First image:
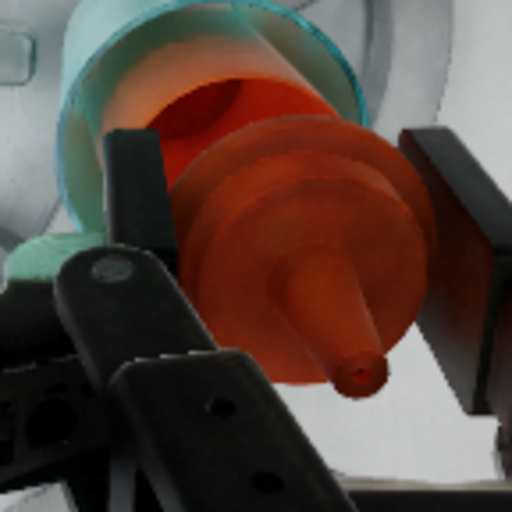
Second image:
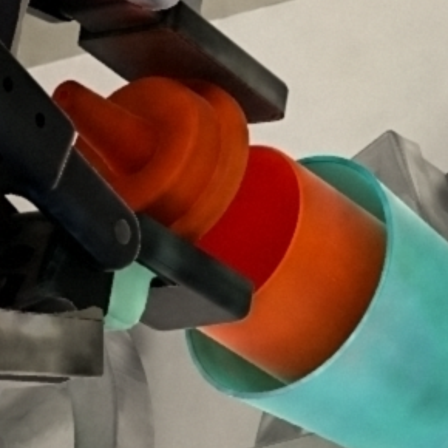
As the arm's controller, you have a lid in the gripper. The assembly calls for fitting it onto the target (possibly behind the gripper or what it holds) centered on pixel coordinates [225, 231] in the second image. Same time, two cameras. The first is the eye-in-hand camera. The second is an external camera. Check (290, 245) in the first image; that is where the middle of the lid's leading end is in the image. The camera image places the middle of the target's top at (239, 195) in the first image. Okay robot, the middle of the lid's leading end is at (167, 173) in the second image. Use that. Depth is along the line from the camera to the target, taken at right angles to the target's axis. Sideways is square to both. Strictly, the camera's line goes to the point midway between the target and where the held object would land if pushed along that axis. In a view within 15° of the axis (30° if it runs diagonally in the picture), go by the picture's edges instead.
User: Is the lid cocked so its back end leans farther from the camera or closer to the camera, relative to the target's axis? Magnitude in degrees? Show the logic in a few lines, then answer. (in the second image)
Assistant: Leading end at (167, 173)
30 mm back along its center line: (64, 94)
If it were straight, that would be at (52, 100)
The difference has a component of 6.4 px closer to the camera
At about 3.57 px/mm, that's 6.4 / 3.57 = 1.8 mm
Its back end leans asin(1.8 / 30) = 3° that way, so its leading end points farther from the camera
=> Closer, 3°
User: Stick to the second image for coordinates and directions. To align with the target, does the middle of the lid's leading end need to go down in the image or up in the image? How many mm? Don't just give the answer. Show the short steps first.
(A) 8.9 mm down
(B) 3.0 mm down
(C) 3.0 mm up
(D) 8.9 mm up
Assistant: Leading end at (167, 173), target at (225, 231)
Gap along the axis ≈ 17.7 mm
Pushed straight on, it lands at (230, 214)
Its miss has a component of 16.5 px up in the image
Scale that way ≈ 5.55 px/mm
Offset = 16.5 / 5.55 = 3.0 mm
=> B
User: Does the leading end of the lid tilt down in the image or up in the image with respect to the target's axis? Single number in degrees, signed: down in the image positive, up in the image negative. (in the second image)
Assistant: 4
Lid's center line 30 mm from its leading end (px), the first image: (362, 376)
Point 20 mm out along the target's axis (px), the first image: (270, 249)
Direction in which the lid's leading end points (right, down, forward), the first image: [-0.04, -0.38, 0.93]
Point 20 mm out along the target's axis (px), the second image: (152, 184)
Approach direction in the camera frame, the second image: [0.60, 0.41, 0.68]
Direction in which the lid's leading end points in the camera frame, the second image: [0.53, 0.44, 0.72]
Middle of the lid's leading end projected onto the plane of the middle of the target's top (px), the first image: (261, 198)
